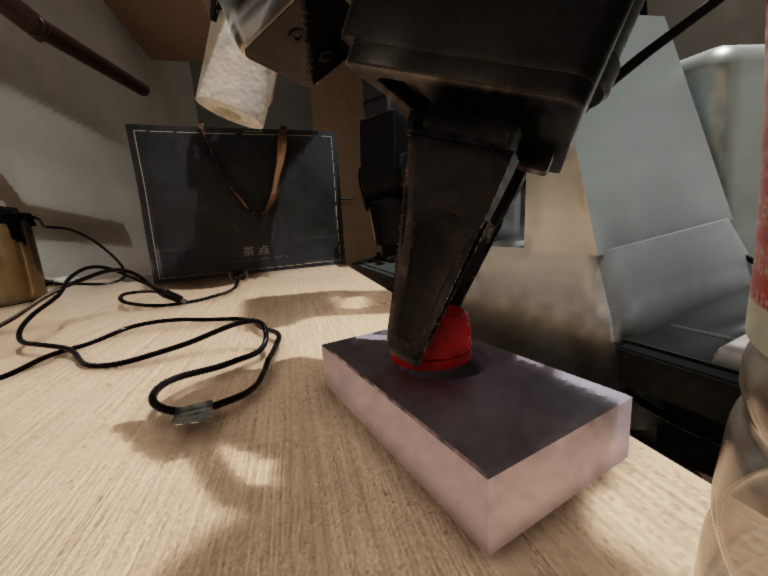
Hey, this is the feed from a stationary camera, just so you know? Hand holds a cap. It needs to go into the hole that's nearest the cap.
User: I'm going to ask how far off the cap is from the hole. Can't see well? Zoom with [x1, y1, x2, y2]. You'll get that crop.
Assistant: [330, 260, 570, 500]
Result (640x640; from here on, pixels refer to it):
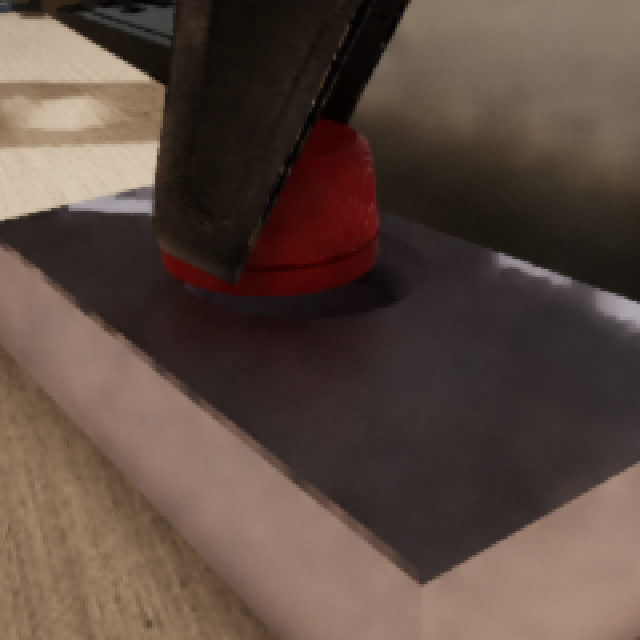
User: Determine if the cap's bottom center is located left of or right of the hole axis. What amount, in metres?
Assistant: left, 0.0045 m
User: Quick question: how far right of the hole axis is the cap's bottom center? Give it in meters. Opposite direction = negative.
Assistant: -0.0045
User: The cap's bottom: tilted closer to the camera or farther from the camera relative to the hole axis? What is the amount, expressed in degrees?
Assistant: 0°
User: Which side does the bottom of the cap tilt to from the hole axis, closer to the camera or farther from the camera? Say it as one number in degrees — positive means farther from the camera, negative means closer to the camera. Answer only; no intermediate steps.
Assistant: 0
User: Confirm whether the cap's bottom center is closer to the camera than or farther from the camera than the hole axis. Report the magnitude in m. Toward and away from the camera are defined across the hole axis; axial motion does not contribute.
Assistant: closer, 0.0040 m
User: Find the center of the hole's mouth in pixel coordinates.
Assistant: [299, 263]
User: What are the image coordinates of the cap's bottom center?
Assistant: [267, 251]
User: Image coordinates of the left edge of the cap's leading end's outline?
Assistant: [161, 252]
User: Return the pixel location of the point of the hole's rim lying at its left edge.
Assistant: [177, 264]
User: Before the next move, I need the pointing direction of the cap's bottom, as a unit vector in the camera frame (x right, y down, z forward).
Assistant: [0.07, 0.98, 0.19]
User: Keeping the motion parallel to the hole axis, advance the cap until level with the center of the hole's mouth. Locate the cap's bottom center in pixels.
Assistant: [268, 274]
